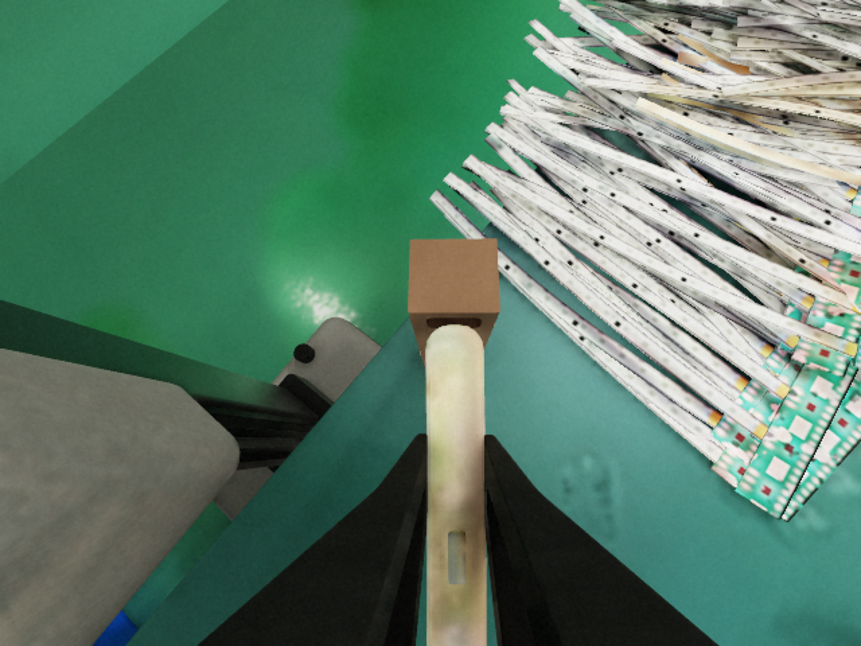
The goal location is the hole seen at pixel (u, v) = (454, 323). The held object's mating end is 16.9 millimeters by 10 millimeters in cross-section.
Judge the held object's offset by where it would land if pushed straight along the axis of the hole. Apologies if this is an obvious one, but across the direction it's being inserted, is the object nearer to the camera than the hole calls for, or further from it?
nearer
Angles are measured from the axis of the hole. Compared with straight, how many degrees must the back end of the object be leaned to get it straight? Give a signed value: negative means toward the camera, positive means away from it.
-15°
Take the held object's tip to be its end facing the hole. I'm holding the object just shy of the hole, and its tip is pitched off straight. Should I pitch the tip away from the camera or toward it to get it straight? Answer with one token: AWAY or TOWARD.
AWAY
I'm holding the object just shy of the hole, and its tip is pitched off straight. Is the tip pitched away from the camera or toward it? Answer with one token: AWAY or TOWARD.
TOWARD
